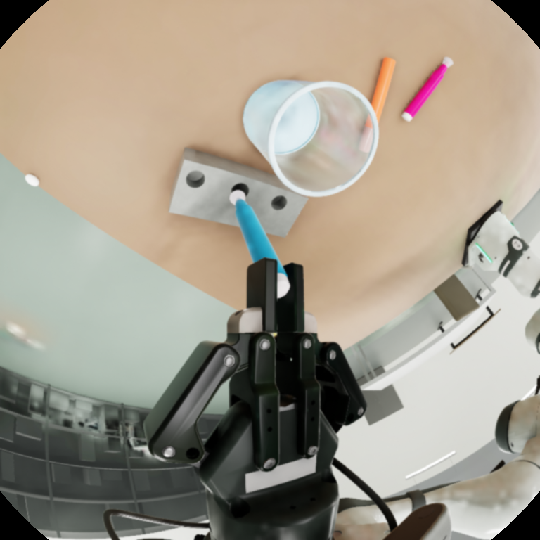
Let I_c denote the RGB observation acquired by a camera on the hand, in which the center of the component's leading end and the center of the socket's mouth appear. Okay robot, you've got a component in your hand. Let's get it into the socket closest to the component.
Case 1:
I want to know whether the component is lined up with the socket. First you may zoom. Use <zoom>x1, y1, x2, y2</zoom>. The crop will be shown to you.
<zoom>180, 140, 280, 240</zoom>
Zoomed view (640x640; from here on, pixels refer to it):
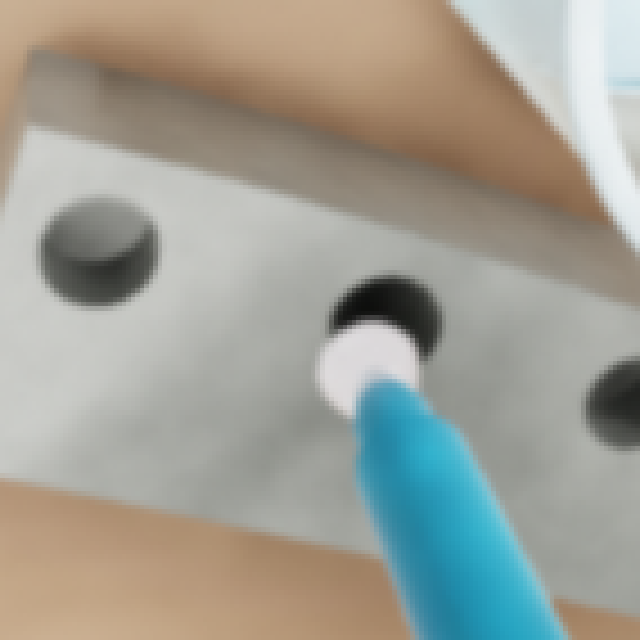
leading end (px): (366, 364)
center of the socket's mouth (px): (385, 328)
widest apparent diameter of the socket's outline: 116 px
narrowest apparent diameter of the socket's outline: 99 px
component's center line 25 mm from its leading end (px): (397, 434)
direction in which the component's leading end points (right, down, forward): [-0.28, -0.63, 0.72]
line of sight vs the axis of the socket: 29°
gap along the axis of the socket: 2.9 mm
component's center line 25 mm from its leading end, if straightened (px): (400, 448)
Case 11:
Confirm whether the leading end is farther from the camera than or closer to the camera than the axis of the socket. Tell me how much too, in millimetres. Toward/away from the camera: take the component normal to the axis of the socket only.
2.7 mm farther
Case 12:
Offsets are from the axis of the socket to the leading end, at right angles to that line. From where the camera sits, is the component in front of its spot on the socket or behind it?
behind
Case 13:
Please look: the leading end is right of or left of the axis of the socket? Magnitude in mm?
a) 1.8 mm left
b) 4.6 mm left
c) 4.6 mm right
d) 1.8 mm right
b
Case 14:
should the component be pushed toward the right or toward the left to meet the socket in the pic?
toward the right
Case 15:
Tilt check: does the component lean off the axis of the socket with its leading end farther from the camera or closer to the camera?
farther
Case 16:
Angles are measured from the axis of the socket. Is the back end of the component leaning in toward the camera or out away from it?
toward
